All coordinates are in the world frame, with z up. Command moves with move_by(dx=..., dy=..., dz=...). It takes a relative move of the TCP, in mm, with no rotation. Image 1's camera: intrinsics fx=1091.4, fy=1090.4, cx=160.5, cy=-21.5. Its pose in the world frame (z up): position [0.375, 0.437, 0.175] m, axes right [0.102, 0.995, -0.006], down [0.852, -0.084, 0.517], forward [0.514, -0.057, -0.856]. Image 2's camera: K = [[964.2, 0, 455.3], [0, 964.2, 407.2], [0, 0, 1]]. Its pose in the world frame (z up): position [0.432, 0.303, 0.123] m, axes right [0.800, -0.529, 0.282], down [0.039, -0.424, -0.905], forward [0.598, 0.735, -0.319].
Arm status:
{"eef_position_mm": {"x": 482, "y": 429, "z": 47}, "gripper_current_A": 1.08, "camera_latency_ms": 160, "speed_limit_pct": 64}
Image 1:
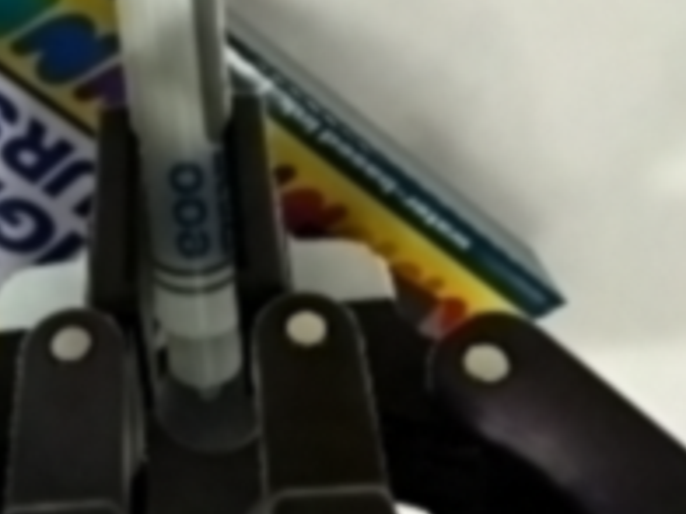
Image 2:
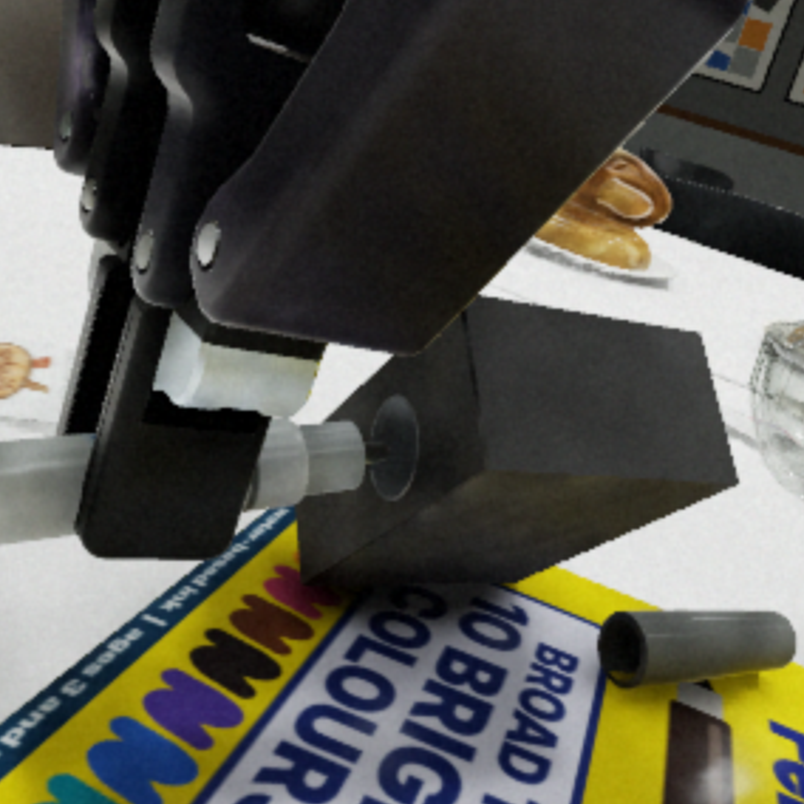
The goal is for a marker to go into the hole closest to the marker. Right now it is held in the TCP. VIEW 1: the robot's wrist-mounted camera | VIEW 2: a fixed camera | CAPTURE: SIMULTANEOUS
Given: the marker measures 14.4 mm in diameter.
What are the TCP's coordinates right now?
{"x": 482, "y": 429, "z": 47}

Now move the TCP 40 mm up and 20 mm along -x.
move_by(dx=-20, dy=0, dz=40)

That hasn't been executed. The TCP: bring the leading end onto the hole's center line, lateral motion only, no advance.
move_by(dx=0, dy=0, dz=0)
